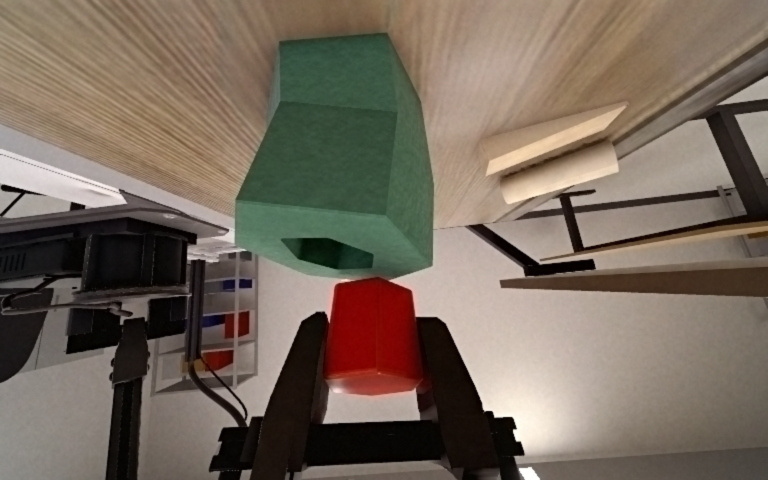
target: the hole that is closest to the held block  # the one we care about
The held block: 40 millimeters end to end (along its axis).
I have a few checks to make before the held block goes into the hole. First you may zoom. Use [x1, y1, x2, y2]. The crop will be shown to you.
[260, 160, 510, 410]
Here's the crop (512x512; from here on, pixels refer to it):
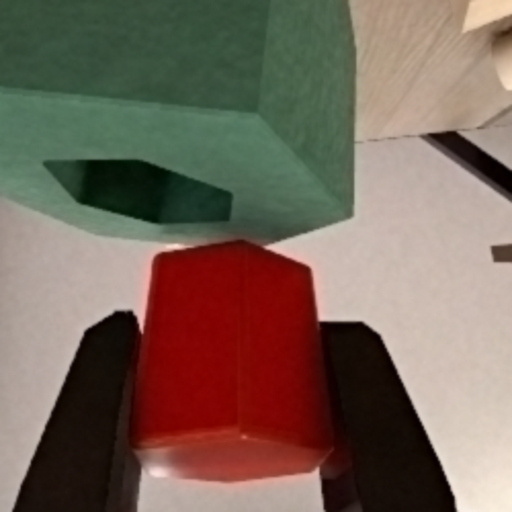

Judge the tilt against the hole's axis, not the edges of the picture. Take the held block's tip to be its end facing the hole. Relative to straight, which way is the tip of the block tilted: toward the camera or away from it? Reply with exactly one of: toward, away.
away

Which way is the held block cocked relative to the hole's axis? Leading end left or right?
left

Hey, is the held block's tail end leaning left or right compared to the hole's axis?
right

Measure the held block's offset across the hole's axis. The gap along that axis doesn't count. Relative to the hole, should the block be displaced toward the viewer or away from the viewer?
Toward the viewer

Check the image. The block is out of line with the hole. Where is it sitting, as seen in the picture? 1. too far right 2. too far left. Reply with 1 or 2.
1

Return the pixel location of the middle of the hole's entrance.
(148, 197)

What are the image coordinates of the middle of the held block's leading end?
(234, 281)

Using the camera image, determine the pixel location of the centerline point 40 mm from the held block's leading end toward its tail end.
(234, 462)

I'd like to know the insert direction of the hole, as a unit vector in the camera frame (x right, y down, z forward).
[0.10, -0.90, 0.42]

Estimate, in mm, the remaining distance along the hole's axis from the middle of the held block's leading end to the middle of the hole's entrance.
13 mm

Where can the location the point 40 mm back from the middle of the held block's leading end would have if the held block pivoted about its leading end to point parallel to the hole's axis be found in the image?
(212, 464)

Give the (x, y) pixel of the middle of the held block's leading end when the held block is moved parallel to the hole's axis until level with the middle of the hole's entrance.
(239, 233)

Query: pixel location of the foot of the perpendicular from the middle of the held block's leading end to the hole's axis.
(136, 252)
